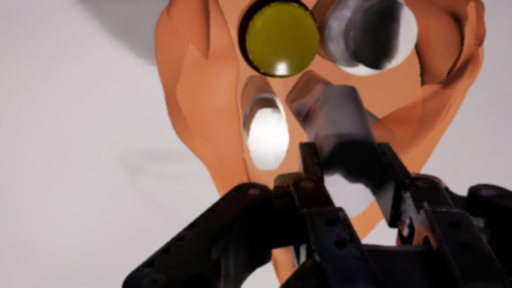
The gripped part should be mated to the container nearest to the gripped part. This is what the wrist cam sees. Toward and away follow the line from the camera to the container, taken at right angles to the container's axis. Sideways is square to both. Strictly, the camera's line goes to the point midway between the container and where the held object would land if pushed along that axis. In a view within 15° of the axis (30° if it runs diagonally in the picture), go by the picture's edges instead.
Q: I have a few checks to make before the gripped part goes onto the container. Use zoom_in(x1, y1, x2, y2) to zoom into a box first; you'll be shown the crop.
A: zoom_in(220, 30, 440, 250)
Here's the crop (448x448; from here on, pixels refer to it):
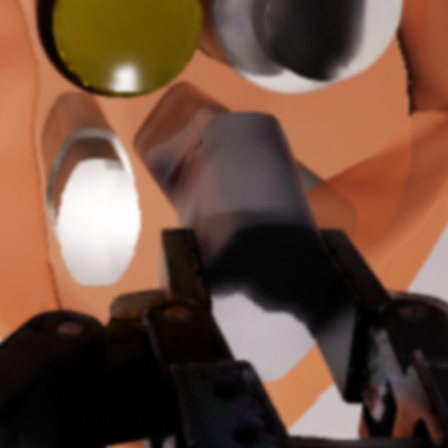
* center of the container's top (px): (99, 224)
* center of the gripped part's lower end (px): (234, 191)
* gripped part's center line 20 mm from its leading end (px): (244, 238)
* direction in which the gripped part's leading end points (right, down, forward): [0.04, -0.61, 0.80]
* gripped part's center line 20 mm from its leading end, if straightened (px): (256, 217)
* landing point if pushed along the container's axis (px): (207, 159)
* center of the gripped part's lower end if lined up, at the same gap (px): (109, 264)
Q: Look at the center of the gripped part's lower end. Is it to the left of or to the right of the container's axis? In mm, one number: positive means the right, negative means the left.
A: +37.4
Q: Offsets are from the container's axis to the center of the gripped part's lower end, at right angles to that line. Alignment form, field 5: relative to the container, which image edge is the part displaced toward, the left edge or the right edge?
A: Right edge
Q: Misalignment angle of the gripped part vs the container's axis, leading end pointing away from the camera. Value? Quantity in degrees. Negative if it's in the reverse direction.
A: -12.2
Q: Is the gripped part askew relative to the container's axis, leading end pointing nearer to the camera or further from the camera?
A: nearer
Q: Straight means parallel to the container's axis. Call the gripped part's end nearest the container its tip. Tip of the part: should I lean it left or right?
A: Left.
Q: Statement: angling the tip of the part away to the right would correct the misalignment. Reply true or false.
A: false
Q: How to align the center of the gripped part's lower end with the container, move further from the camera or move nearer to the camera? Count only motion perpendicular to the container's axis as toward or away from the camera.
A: further
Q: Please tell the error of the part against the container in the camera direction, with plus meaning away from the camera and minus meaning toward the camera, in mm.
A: -2.6 mm
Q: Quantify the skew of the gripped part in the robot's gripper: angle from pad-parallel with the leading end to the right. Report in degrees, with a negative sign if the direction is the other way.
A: 0.0
